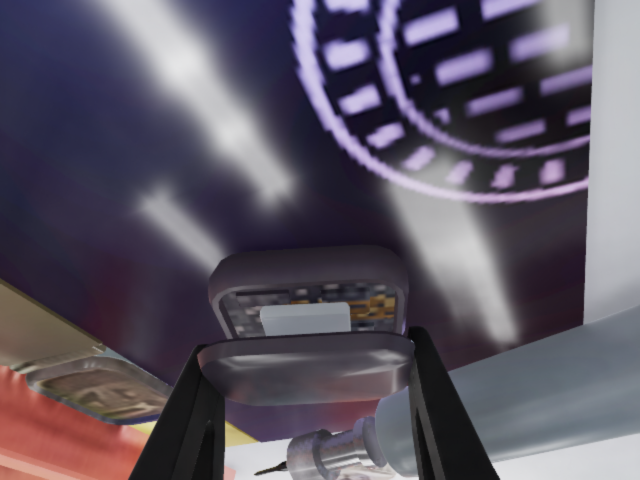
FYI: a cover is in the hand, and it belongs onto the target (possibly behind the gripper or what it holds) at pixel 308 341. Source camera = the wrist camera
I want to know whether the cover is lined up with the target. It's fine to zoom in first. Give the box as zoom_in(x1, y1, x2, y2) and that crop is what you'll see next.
zoom_in(140, 130, 490, 480)
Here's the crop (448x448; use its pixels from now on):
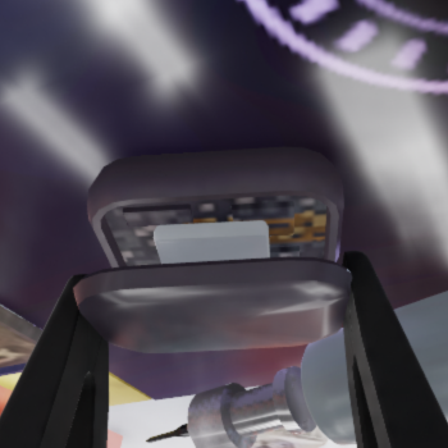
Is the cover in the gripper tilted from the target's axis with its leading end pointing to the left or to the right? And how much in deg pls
Left, 1°
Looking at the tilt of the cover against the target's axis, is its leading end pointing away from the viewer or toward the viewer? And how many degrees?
Toward, 6°
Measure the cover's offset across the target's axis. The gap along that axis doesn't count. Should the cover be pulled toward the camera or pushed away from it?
pushed
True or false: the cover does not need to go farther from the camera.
False
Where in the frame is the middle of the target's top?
(216, 270)
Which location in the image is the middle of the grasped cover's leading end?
(217, 300)
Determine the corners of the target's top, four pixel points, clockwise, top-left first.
(150, 240), (269, 235), (272, 296), (170, 300)
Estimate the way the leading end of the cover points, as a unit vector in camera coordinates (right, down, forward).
[-0.03, -0.85, 0.53]
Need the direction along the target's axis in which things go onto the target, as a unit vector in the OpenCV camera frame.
[-0.01, -0.78, 0.62]
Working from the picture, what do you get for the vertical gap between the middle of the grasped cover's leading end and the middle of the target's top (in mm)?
9.8 mm
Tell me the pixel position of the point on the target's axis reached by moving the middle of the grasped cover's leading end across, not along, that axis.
(216, 321)
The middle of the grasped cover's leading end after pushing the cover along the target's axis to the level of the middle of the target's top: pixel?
(217, 247)
